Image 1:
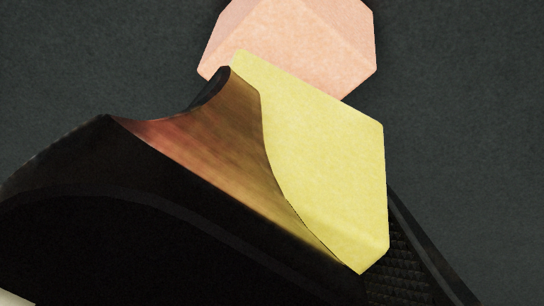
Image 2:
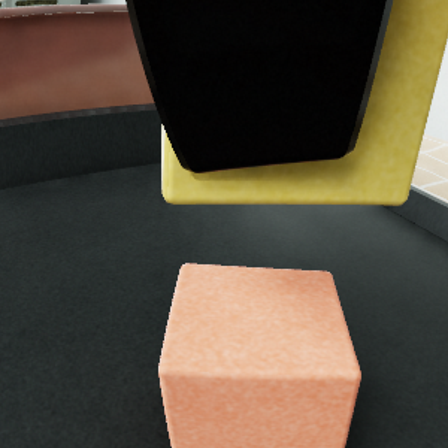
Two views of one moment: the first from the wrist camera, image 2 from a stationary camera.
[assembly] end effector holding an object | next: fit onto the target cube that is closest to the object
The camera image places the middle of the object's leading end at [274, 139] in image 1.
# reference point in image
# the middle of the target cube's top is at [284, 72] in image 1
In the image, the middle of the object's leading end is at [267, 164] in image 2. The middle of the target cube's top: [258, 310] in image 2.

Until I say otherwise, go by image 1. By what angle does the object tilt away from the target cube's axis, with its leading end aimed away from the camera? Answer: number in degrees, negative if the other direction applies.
-1
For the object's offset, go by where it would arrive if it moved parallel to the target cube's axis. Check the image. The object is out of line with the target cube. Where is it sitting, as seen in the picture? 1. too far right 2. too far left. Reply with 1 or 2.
1
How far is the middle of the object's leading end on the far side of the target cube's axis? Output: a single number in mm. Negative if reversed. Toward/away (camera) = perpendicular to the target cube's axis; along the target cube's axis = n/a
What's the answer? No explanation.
0
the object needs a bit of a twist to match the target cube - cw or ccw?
cw
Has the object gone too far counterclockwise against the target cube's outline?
Yes
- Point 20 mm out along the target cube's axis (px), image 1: [275, 116]
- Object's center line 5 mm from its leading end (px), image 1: [271, 154]
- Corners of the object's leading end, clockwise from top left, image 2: [161, 132], [329, 140], [408, 209], [162, 208]
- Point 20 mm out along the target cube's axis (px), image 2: [265, 216]
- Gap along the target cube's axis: 29 mm
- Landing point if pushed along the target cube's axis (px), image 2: [255, 309]
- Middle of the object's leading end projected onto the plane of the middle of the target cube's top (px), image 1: [286, 71]
